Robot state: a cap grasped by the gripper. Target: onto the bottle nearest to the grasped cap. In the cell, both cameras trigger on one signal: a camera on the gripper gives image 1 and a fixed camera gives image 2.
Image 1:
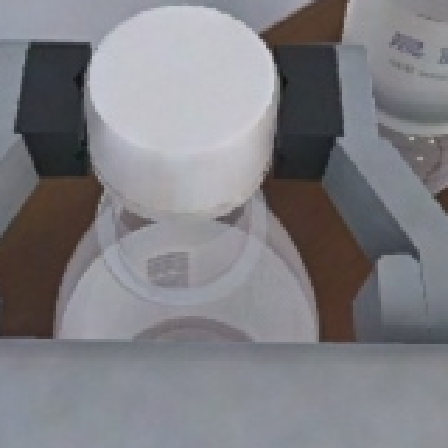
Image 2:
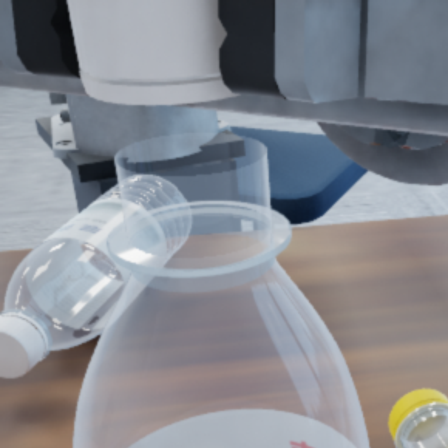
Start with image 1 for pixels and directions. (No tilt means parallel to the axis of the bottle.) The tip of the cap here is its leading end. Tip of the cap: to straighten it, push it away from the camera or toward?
Away
